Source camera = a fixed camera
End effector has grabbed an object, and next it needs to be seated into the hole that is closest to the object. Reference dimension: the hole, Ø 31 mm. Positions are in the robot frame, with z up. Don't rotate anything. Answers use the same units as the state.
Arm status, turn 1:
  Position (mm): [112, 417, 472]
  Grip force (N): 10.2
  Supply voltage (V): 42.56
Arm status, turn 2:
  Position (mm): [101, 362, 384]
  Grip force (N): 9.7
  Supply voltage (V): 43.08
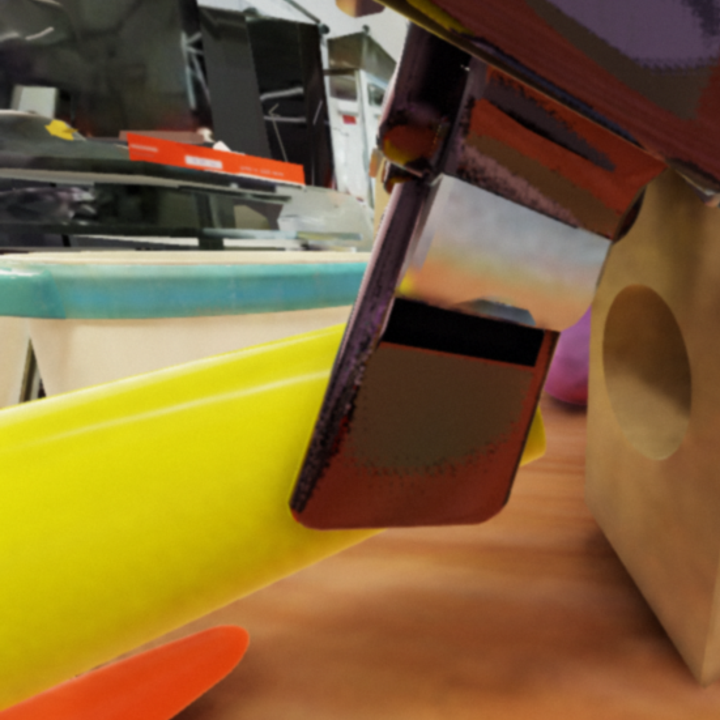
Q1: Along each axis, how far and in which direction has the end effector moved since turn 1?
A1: [-11, -55, -88]
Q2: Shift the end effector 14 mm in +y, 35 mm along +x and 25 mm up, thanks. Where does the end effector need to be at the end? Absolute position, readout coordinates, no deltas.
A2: [136, 376, 409]
